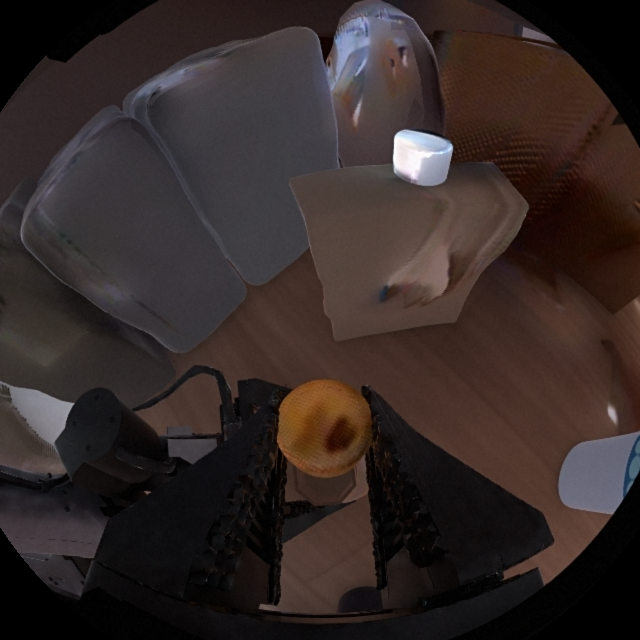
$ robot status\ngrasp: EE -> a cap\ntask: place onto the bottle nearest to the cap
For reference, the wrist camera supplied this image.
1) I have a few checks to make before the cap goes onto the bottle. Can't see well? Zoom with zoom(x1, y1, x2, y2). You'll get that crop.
zoom(210, 340, 440, 570)
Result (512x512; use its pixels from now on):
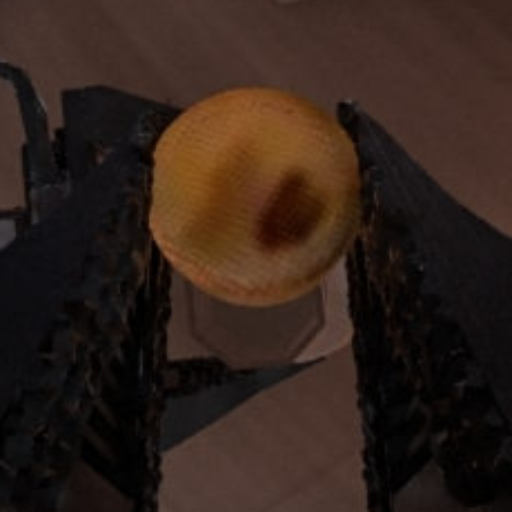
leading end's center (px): x=257, y=215
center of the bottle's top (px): x=253, y=305
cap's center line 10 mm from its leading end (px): x=255, y=201
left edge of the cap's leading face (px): x=163, y=211
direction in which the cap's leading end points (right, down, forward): [0.04, 0.62, 0.79]
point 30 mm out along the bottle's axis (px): x=223, y=341
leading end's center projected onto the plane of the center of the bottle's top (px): x=262, y=214
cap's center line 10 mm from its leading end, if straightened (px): x=248, y=216

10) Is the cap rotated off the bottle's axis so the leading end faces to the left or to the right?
left

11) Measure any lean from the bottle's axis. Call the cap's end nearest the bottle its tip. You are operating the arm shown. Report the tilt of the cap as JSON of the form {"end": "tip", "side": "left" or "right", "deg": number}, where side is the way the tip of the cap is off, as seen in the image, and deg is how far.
{"end": "tip", "side": "left", "deg": 6}

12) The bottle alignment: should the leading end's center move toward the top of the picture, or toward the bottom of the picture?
down

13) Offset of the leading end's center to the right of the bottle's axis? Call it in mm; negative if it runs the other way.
1.6

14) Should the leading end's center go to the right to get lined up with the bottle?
no

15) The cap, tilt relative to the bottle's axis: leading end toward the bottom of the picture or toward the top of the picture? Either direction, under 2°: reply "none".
down
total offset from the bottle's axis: 17.3 mm
